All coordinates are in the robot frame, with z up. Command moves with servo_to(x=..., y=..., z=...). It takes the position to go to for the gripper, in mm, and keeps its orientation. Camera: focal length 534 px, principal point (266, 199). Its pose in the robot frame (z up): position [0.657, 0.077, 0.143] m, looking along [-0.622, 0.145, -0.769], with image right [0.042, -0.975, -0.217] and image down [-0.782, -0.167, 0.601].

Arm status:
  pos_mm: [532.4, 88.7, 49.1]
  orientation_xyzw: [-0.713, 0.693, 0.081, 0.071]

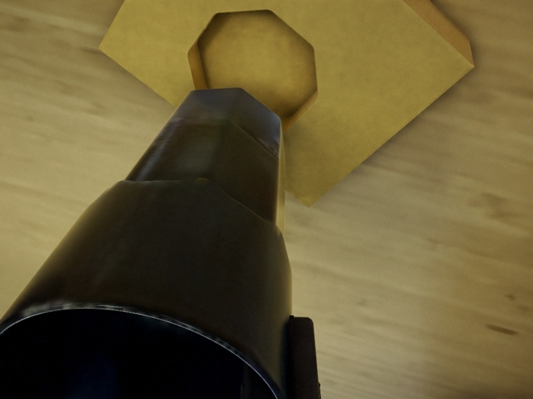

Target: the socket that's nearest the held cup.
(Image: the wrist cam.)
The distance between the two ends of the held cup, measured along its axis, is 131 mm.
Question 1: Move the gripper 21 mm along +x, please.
servo_to(x=553.4, y=88.7, z=49.1)
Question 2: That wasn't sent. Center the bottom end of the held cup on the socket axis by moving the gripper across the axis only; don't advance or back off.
servo_to(x=557.7, y=81.1, z=49.1)
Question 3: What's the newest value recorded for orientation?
[-0.713, 0.693, 0.081, 0.071]
